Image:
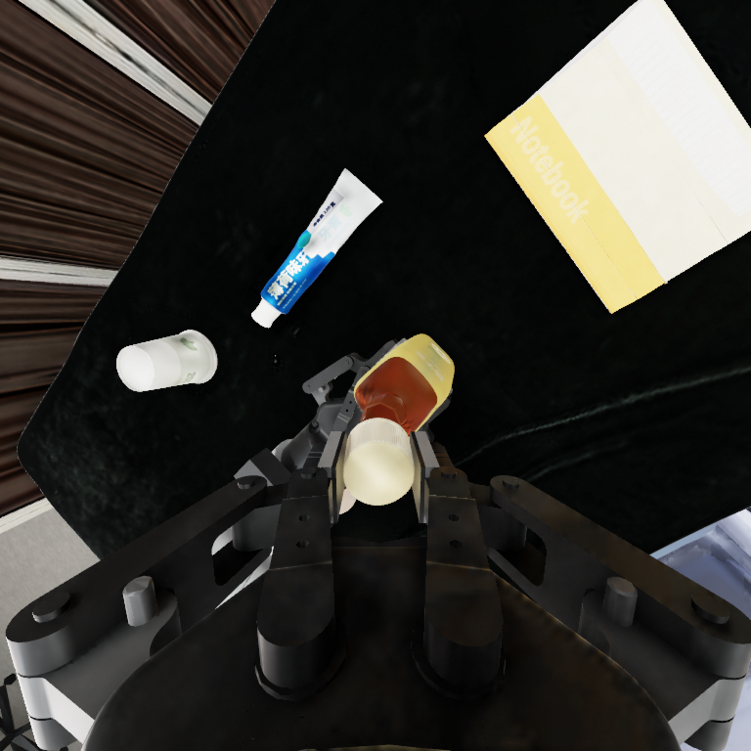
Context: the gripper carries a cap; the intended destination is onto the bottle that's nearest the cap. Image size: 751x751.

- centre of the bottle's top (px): [380, 421]
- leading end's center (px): [378, 447]
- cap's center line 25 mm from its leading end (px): [379, 475]
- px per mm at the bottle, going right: 1.7
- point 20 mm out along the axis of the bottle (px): [371, 433]
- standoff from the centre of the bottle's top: 37.1 mm
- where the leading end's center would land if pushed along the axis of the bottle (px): [394, 421]
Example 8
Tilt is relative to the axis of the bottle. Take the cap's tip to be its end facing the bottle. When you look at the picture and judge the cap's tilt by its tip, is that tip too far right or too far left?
The tip is too far left.
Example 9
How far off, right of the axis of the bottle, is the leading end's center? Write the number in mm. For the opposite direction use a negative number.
8.3
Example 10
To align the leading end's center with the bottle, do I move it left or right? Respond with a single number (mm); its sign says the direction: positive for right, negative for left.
-8.3
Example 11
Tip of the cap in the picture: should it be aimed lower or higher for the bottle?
lower
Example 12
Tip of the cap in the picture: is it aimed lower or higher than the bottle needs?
higher
